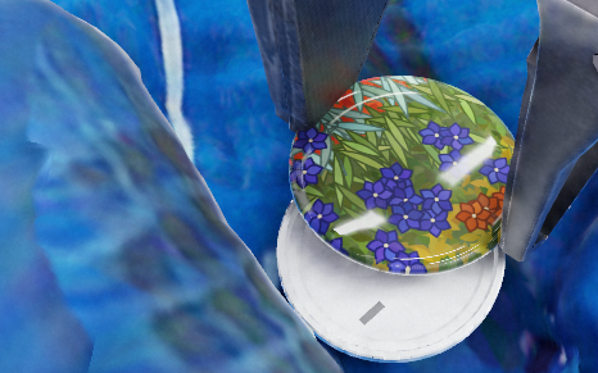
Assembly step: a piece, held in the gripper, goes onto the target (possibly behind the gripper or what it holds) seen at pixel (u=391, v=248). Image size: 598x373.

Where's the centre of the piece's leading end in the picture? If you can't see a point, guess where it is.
(406, 174)
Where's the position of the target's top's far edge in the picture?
(397, 145)
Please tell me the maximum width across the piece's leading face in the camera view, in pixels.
236
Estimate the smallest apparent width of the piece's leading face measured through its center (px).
192
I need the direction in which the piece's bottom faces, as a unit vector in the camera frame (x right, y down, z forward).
[-0.07, 0.63, 0.77]
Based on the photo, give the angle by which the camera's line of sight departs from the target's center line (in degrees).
23
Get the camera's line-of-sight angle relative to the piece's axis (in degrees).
35
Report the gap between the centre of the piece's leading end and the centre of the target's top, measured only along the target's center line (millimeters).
4.6
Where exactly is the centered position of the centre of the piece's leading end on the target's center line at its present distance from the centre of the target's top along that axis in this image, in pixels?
(391, 237)
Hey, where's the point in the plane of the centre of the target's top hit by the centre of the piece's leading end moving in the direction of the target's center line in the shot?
(405, 185)
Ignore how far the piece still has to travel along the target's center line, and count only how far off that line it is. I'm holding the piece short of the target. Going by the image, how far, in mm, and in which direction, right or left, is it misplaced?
2.0 mm, right
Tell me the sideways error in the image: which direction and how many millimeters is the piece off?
Right, 2.0 mm
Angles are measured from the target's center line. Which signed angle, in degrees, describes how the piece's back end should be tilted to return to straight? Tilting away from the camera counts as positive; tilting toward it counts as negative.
-9°
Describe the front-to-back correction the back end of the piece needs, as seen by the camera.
Leaning toward the camera
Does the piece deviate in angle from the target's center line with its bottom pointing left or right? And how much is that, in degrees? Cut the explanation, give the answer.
4° left
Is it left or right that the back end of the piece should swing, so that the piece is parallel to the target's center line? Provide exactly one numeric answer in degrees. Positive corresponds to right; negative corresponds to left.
-4
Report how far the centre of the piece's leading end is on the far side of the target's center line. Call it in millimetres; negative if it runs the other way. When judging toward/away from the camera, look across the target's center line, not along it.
12.8
